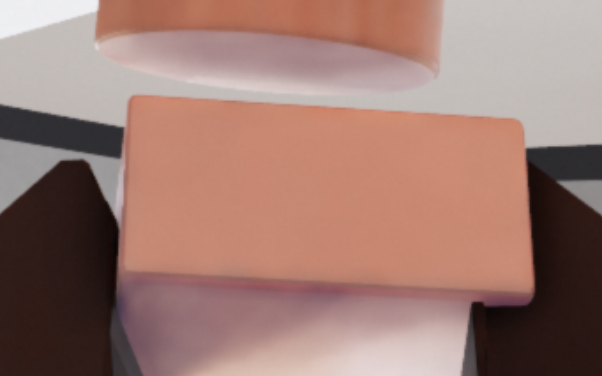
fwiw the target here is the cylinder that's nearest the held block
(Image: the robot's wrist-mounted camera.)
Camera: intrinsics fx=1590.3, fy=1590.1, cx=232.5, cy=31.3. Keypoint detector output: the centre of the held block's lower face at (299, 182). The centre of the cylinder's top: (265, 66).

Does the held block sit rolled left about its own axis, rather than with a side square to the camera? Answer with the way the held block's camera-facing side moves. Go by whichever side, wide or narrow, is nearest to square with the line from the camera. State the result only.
No
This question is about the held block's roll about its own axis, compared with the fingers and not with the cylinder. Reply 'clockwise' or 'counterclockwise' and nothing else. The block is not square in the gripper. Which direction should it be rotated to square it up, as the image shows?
counterclockwise
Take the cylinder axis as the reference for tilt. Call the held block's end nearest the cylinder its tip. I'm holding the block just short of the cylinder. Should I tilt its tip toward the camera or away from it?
Toward the camera.
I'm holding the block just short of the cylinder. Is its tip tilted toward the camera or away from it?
Away from the camera.
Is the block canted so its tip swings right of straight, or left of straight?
Left
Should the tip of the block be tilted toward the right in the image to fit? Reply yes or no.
yes
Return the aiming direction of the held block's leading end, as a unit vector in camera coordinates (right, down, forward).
[0.02, -0.87, 0.50]
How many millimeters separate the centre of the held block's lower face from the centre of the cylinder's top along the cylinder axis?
9.5 mm
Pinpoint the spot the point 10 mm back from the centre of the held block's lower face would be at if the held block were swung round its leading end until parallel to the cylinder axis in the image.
(290, 305)
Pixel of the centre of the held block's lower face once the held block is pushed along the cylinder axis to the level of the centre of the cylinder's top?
(309, 69)
